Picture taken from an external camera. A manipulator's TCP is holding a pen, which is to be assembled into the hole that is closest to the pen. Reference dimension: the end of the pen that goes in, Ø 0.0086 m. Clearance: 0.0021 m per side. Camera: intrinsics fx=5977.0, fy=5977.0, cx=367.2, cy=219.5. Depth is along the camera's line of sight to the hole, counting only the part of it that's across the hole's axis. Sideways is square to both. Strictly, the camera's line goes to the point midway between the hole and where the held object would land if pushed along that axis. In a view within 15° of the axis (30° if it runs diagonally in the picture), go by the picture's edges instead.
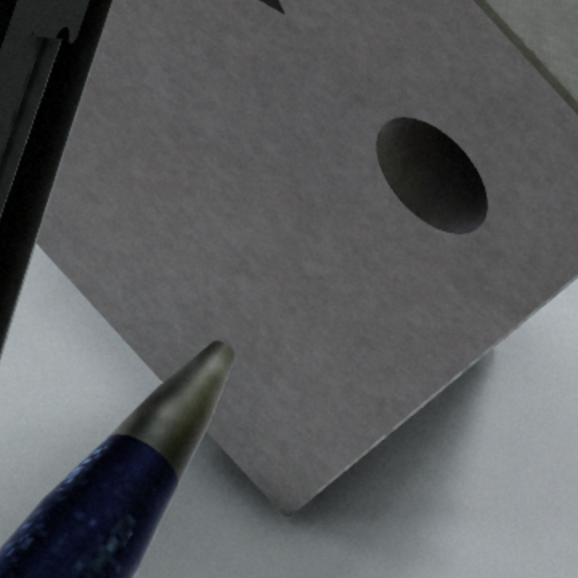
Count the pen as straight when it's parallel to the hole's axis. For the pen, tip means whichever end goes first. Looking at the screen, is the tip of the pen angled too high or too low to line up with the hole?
Too high
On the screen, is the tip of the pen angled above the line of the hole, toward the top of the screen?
Yes
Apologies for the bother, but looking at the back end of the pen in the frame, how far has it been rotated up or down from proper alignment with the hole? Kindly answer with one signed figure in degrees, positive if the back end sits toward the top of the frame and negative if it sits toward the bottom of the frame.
-10°
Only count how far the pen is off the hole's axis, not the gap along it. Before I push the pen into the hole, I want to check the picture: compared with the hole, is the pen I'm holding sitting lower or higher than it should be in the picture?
higher
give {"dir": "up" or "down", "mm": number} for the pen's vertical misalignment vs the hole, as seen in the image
{"dir": "up", "mm": 1.0}
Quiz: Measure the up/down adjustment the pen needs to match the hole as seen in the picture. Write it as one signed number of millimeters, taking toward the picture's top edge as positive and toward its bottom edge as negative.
-1.0 mm
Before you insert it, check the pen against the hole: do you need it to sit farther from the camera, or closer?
Farther
